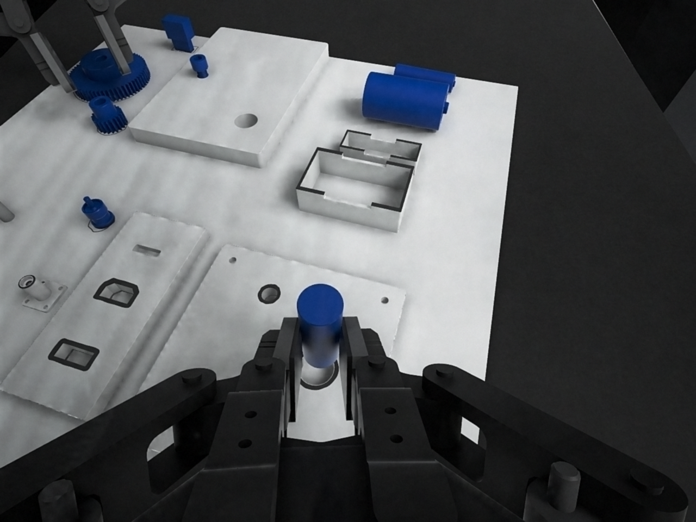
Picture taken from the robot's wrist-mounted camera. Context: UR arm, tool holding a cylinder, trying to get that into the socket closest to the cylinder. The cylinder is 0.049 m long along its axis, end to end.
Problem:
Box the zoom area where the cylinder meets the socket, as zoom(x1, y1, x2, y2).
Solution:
zoom(250, 250, 420, 420)
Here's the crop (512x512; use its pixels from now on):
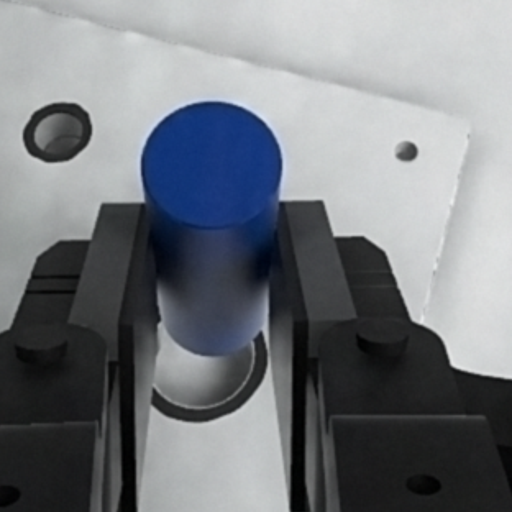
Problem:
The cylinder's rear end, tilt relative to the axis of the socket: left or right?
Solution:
right
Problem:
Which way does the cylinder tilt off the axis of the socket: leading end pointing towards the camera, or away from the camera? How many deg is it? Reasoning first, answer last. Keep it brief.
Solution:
Leading end at (214,304)
30 mm back along its center line: (212,226)
If it were straight, that would be at (198,215)
The difference has a component of 13.2 px towards the camera
At about 7.19 px/mm, that's 13.2 / 7.19 = 1.8 mm
Its rear end leans asin(1.8 / 30) = 3° that way, so its leading end points away from the camera
Answer: 3° away
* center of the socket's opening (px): (199,355)
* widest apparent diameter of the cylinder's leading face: 109 px
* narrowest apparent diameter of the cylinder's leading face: 104 px
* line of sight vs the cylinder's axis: 19°
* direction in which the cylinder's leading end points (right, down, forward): [-0.05, 0.52, 0.85]
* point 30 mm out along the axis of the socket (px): (184,282)
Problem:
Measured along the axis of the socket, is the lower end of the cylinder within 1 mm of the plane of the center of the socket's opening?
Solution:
no
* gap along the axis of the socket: 19.9 mm
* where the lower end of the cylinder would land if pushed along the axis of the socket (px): (221,350)
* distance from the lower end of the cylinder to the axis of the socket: 3.6 mm
